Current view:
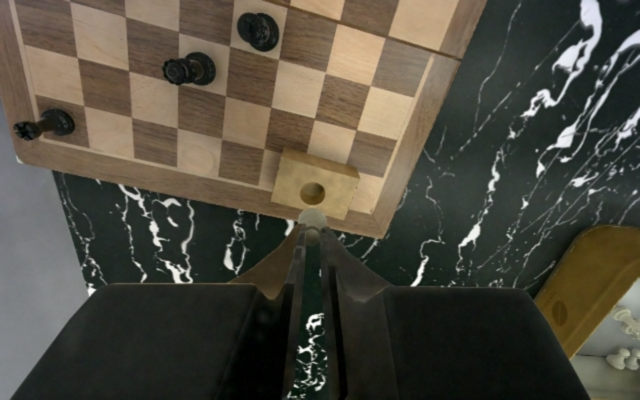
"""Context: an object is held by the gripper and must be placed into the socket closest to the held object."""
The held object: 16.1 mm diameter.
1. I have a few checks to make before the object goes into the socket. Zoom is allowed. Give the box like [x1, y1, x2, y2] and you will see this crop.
[250, 150, 380, 280]
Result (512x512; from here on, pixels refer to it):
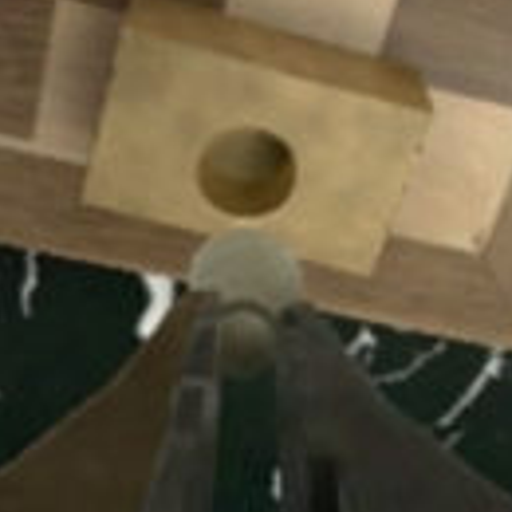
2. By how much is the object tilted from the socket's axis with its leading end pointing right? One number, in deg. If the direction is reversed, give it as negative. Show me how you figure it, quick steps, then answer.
Leading end at [245, 277]
20 mm back along its center line: [242, 343]
If it were straight, that would be at [244, 359]
The difference has a component of 2.0 px left
At about 7.87 px/mm, that's 2.0 / 7.87 = 0.3 mm
Its tail end leans asin(0.3 / 20) = 1° that way, so its leading end points right
So: 1
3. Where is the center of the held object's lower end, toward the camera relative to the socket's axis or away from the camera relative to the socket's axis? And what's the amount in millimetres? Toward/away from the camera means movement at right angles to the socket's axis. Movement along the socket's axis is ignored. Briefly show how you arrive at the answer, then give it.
Leading end at [245, 277], socket at [246, 173]
Gap along the axis ≈ 38.2 mm
Pushed straight in, it lands at [247, 164]
Its miss has a component of 9.3 px toward the camera
Scale that way ≈ 5.15 px/mm
Offset = 9.3 / 5.15 = 1.8 mm
So: 1.8 mm toward
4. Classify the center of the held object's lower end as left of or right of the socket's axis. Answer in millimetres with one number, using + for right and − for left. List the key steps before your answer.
Leading end at [245, 277], socket at [246, 173]
Gap along the axis ≈ 38.2 mm
Pushed straight in, it lands at [247, 164]
Its miss has a component of 0.9 px right
Scale that way ≈ 5.71 px/mm
Offset = 0.9 / 5.71 = 0.2 mm
So: 0.2
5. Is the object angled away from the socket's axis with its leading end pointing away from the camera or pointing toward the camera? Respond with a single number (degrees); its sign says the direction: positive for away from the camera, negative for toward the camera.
7
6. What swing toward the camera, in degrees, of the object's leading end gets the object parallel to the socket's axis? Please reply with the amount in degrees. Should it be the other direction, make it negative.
7
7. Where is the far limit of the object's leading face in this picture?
[244, 327]
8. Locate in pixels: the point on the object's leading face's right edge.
[301, 278]
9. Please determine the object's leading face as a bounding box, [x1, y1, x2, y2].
[190, 226, 301, 327]
